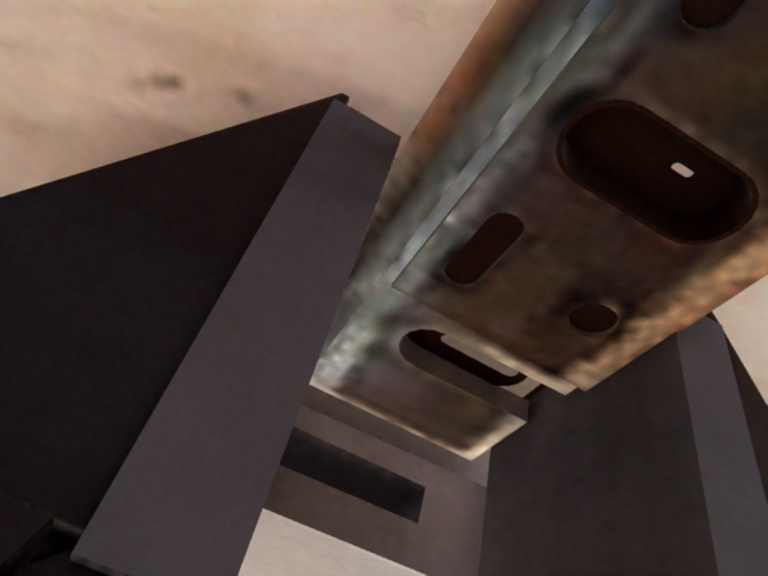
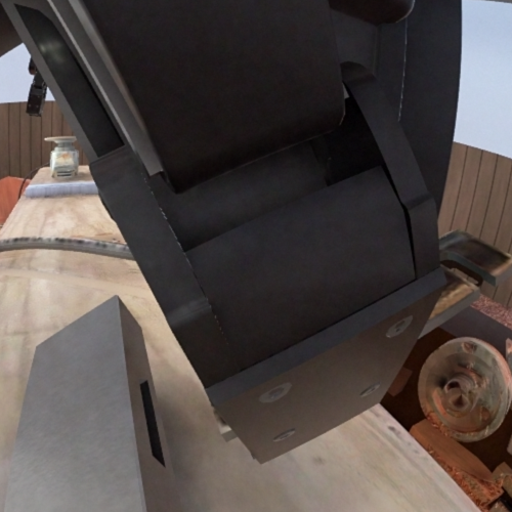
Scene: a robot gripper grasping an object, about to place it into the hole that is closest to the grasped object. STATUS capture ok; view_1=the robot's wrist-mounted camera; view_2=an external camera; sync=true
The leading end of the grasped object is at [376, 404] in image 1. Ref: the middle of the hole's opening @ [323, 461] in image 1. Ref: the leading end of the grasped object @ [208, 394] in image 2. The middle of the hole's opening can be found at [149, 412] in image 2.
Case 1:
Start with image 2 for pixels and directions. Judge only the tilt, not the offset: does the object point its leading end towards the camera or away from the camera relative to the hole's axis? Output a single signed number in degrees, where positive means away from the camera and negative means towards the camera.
-1

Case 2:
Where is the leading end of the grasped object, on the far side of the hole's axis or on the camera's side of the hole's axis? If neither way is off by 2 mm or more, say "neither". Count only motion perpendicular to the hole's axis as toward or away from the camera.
neither

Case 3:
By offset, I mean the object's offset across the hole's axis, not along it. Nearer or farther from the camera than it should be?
farther

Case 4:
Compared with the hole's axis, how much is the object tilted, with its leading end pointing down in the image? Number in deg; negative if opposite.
-3

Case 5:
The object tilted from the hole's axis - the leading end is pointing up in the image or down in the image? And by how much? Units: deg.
up, 3°
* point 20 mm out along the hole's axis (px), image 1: [390, 396]
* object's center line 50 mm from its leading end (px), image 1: [749, 34]
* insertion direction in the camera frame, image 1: [-0.42, 0.54, 0.73]
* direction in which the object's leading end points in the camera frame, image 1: [-0.45, 0.56, 0.70]
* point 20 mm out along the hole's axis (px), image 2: [230, 368]
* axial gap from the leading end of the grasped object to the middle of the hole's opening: 13 mm
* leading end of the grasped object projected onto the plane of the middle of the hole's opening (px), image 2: [156, 422]
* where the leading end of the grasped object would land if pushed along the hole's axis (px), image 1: [335, 445]
